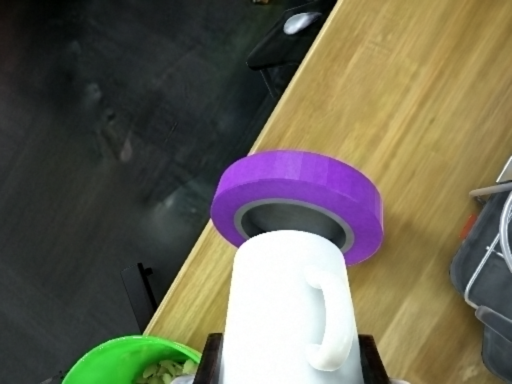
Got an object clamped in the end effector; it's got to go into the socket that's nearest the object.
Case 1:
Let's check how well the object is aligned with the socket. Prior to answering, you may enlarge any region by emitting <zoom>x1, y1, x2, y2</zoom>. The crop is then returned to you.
<zoom>120, 104, 400, 384</zoom>
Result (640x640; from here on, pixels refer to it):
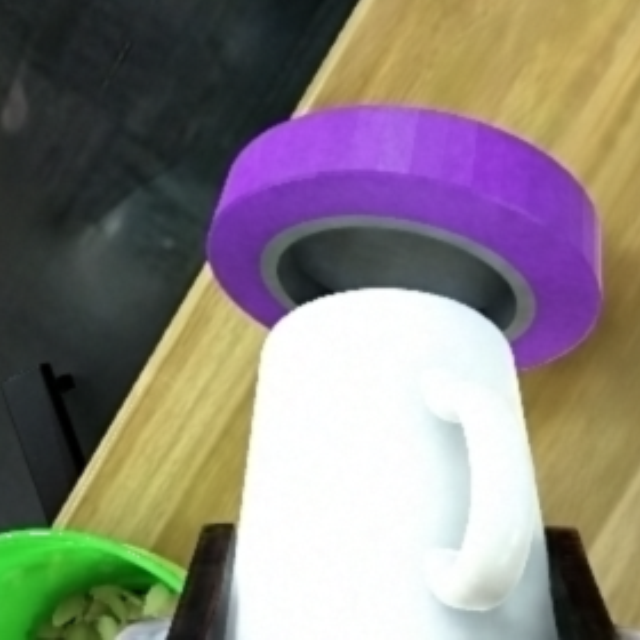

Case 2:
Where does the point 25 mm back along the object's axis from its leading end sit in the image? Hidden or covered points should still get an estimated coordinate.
(388, 433)

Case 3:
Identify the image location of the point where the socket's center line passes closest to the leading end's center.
(385, 345)

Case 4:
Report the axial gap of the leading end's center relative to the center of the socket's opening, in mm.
16.0

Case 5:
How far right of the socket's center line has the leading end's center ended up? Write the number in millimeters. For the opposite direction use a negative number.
+0.1

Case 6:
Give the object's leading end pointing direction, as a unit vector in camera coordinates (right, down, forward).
[0.04, -0.75, 0.66]

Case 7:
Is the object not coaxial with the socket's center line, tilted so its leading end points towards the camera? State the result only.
no

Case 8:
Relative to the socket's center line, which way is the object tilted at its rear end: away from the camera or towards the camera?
towards

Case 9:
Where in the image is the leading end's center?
(385, 346)

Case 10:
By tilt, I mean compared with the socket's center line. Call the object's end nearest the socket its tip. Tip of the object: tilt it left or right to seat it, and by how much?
Right by 10°

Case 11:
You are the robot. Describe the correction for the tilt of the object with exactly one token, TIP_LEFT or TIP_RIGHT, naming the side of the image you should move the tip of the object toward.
TIP_RIGHT

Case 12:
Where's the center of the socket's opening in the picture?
(393, 294)

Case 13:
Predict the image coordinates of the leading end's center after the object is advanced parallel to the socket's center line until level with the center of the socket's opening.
(394, 296)

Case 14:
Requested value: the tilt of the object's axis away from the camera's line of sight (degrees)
59
